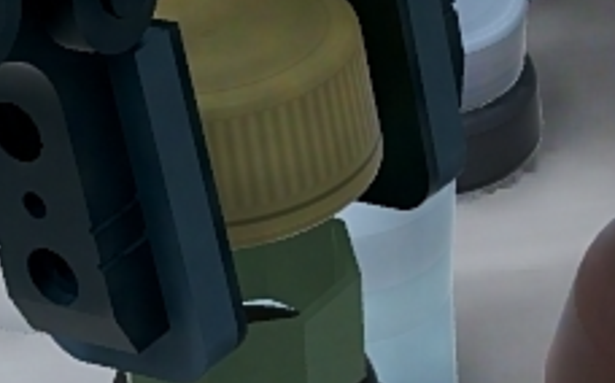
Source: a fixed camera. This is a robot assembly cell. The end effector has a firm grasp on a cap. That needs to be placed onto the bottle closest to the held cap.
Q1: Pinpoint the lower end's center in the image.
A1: (229,175)
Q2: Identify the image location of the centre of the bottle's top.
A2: (236,262)
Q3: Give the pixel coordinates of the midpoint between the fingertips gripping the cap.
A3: (252,210)
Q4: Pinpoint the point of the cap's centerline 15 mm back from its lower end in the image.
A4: (209,46)
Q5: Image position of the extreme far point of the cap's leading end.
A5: (225,100)
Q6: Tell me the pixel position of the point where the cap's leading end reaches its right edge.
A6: (384,155)
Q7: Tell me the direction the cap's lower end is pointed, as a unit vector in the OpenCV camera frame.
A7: [0.13, 0.84, 0.53]
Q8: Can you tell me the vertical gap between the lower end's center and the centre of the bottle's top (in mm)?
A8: 11 mm
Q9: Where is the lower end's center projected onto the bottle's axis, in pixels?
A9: (231,176)
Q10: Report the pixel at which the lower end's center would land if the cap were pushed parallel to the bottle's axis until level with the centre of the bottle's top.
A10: (234,261)
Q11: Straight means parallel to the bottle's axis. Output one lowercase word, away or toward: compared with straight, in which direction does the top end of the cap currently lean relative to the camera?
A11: away
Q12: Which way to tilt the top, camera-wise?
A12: Toward the camera.
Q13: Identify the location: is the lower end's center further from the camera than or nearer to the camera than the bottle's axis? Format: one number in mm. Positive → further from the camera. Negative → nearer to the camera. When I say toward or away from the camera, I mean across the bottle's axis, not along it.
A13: 0
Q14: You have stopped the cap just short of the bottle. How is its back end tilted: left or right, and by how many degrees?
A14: Left, 5°
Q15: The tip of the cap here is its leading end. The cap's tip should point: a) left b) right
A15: a
